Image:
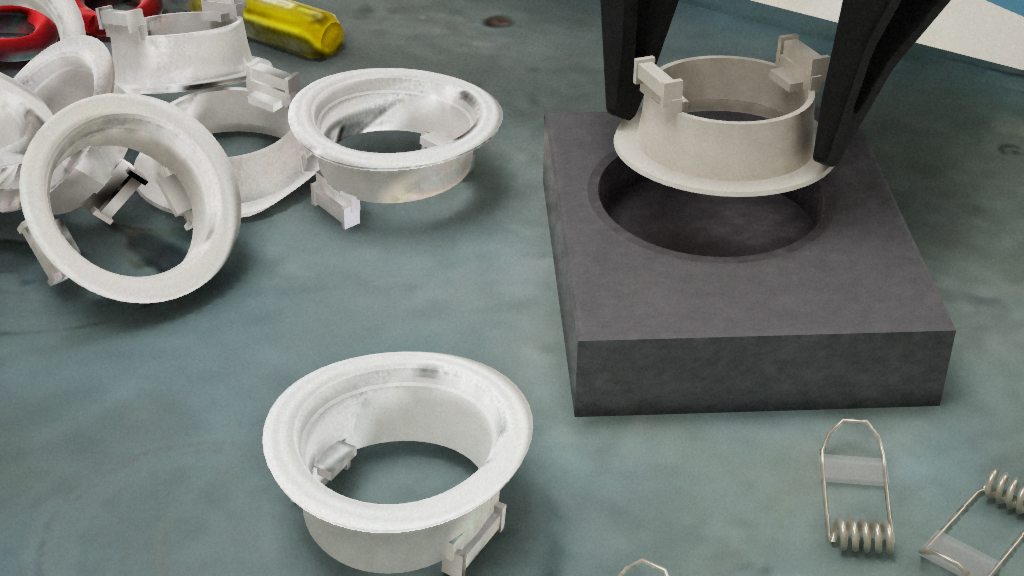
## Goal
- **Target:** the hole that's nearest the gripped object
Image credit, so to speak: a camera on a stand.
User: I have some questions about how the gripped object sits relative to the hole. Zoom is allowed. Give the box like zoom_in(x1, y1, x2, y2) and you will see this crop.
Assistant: zoom_in(550, 0, 960, 410)
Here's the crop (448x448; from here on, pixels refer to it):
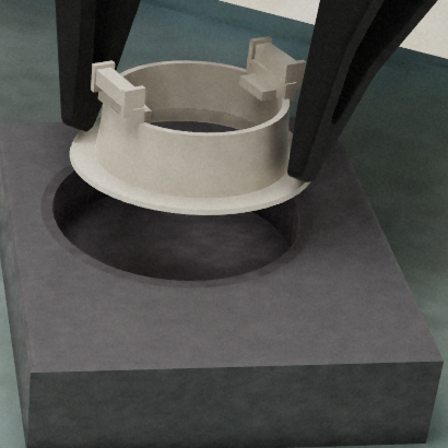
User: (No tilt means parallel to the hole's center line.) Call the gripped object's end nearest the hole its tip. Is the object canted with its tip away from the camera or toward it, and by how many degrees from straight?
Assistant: Tip toward the camera, 5°
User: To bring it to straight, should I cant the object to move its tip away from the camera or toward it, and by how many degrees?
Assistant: Tip away from the camera, 5°
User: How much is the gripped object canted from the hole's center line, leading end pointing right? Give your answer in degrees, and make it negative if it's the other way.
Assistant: 1
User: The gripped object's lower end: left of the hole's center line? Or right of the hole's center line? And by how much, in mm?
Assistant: Right, 2.6 mm
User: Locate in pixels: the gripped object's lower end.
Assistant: (191, 161)
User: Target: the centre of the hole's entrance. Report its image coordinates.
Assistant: (175, 210)
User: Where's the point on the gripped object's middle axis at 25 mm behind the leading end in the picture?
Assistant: (198, 70)
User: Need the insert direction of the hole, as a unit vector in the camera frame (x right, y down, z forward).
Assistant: [-0.01, 0.81, 0.59]
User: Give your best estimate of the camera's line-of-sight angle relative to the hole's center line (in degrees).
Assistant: 58°
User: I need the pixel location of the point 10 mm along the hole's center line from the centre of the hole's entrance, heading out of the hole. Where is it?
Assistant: (179, 177)
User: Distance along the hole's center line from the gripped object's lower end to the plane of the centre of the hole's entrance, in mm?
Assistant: 14.6 mm
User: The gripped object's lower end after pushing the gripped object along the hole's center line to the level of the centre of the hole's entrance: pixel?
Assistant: (186, 210)
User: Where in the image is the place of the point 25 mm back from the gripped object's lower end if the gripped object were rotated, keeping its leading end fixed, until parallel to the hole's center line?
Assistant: (199, 74)
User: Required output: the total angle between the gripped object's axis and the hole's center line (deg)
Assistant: 5°
